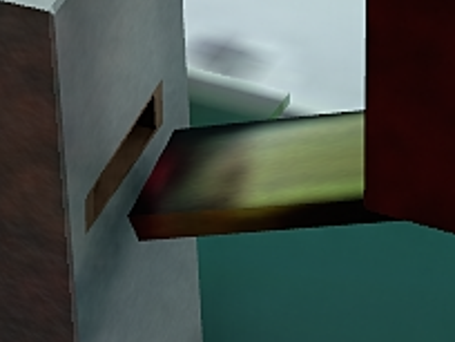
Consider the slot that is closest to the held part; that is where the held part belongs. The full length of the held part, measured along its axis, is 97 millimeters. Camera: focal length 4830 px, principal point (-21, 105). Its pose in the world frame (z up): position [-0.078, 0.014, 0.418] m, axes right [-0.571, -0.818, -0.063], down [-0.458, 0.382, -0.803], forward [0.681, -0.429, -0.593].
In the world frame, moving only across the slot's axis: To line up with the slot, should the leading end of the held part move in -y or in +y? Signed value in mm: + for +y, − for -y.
+0.2

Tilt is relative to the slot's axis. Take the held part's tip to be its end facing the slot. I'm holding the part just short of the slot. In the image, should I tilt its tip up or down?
Up

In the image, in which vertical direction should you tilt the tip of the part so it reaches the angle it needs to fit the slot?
Up

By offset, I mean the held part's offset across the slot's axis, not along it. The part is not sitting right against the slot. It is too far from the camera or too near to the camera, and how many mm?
Too far from the camera, by 2.7 mm.

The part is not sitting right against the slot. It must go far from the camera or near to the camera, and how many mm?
Near to the camera, by 2.7 mm.

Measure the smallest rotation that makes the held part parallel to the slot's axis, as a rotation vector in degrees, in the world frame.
[10, -18, 0]

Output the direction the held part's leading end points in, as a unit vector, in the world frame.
[0.81, 0.46, -0.36]

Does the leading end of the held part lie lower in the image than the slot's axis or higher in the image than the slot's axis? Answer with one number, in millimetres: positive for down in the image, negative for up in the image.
+2.8

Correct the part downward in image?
No

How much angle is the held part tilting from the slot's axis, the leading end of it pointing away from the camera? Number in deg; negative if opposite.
+14

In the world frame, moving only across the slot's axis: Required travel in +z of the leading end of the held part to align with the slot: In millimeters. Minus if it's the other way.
+3.9

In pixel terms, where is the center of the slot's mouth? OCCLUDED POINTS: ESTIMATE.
(124, 155)

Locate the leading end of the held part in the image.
(153, 185)

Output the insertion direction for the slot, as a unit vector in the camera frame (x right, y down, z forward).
[-0.90, -0.21, 0.38]

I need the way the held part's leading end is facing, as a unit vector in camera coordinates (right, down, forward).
[-0.82, 0.09, 0.57]

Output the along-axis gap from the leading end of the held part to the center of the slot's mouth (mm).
3.7 mm

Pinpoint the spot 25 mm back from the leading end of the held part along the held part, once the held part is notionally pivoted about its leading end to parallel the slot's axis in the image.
(336, 228)

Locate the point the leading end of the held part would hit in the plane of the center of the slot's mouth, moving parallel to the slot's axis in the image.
(126, 178)
